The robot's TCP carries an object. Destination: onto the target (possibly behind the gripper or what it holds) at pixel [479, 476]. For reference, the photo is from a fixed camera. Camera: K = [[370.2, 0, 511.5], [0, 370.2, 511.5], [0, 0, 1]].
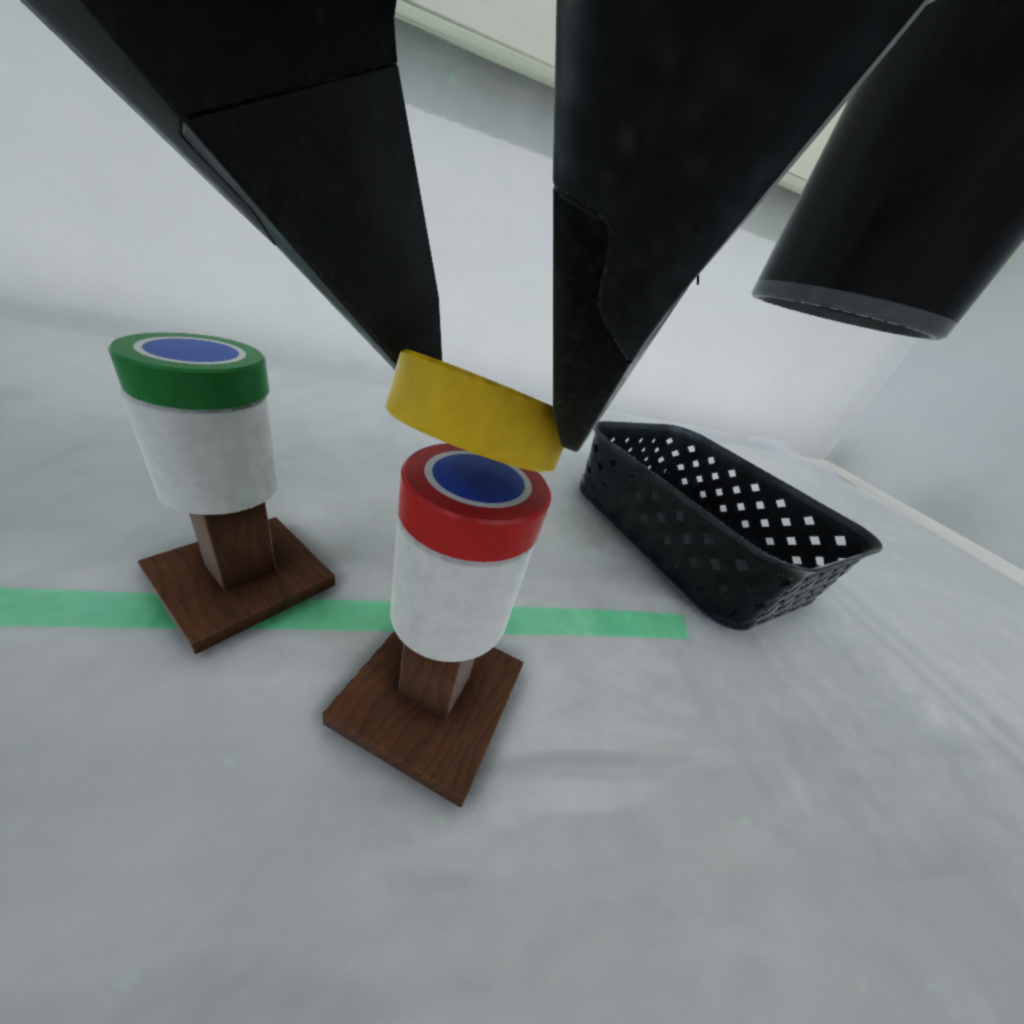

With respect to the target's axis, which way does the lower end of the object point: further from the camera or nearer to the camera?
Nearer

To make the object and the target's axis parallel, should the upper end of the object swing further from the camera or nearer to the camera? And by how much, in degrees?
18° nearer

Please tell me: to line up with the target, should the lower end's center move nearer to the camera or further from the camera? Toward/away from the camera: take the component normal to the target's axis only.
Further

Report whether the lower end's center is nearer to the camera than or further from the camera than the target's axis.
Nearer

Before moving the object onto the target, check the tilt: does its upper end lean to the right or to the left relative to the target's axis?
Right
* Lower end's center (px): [472, 440]
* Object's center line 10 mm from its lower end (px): [487, 398]
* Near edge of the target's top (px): [472, 520]
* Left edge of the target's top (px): [402, 460]
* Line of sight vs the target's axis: 61°
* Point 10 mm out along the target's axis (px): [486, 442]
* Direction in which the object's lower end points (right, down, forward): [-0.36, 0.90, 0.25]
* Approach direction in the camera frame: [-0.23, 0.81, 0.55]
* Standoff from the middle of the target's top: 1.28 cm
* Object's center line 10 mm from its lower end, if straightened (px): [480, 398]
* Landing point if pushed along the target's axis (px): [464, 486]
